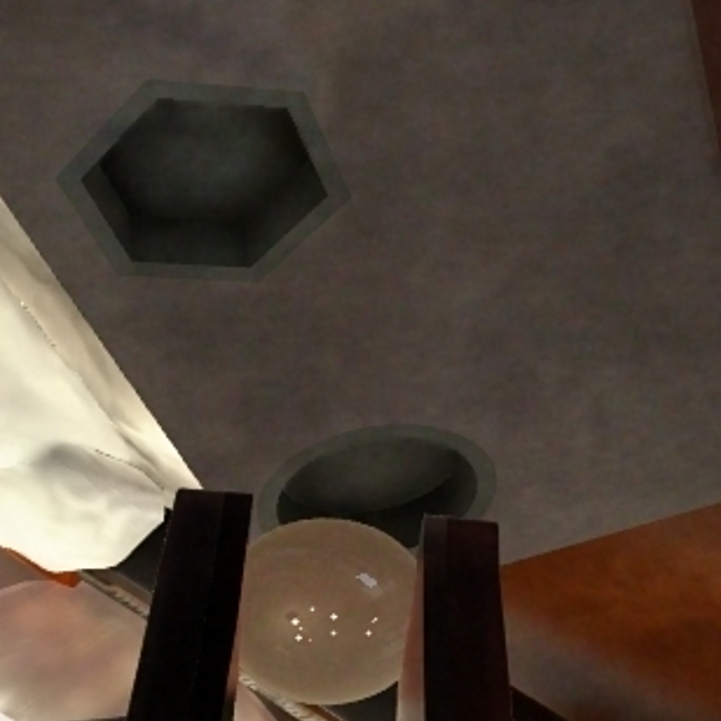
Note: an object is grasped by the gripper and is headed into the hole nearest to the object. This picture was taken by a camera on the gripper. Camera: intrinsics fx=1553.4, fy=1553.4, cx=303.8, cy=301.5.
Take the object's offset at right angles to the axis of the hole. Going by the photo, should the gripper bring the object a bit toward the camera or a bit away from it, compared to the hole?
A bit away from the camera, 11.3 mm.

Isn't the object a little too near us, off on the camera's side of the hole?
Yes

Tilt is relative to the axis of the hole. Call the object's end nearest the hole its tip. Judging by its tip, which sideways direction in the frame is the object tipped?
Right

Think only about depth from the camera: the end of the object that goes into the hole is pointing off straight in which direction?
Away from the camera

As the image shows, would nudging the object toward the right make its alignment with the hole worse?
No
